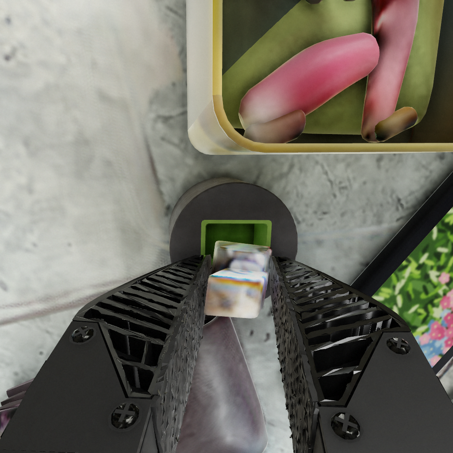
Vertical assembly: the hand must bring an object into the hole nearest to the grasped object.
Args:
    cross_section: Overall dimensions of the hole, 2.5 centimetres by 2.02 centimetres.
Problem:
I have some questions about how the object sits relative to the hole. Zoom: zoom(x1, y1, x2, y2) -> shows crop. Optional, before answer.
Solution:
zoom(150, 220, 280, 350)
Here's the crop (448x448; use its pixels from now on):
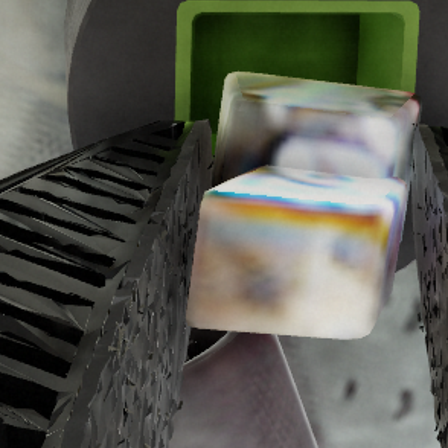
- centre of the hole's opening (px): x=297, y=97
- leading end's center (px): x=313, y=157
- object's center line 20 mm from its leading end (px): x=340, y=204
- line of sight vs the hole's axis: 19°
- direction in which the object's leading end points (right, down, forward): [-0.09, -0.11, 0.99]
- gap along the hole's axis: 4.8 mm
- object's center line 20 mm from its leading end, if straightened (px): x=357, y=219
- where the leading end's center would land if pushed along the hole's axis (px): x=304, y=144
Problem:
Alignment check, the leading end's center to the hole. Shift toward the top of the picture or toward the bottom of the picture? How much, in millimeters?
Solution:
up, 5.8 mm
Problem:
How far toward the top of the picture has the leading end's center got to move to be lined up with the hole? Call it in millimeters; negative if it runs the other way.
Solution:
5.8
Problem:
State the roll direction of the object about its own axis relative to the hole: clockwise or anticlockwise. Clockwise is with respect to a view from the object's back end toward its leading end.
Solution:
clockwise
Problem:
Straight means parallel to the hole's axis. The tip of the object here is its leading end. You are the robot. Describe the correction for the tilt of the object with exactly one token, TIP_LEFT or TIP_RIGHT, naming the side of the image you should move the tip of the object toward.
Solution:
TIP_LEFT
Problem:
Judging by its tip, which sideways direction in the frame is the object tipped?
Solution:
Right
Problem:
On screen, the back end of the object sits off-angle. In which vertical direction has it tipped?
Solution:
Up
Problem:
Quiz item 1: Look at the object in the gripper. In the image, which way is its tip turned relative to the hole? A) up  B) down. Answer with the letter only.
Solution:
B
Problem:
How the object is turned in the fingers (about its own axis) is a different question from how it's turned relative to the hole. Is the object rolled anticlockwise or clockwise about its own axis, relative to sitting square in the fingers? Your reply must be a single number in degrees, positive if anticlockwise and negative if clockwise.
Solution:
-7
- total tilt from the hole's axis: 7°
